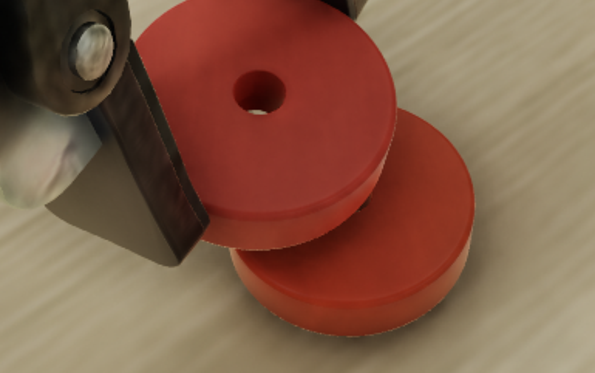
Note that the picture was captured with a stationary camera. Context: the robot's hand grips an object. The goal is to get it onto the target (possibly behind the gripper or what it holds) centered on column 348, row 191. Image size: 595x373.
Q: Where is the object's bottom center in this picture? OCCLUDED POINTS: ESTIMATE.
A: (255,131)

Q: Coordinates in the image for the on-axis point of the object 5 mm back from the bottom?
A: (257,111)

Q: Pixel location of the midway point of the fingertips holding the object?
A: (220,109)

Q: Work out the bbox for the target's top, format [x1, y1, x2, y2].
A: [222, 96, 475, 305]

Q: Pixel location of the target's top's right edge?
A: (475,182)

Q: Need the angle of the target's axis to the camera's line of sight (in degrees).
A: 34°

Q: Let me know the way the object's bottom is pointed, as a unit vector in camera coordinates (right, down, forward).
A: [-0.13, 0.53, 0.84]

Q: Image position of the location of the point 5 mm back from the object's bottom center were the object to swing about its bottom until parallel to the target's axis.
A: (252,108)

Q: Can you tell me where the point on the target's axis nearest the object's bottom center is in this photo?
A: (348,148)

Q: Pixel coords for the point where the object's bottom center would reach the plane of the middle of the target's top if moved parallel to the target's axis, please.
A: (261,174)

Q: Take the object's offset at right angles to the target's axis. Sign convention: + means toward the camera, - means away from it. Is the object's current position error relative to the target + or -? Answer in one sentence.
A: The error is -.

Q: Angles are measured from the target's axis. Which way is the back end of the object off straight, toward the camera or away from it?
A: Toward the camera, by 7°.

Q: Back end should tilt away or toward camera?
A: away

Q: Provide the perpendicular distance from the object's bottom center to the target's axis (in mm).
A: 13.2 mm
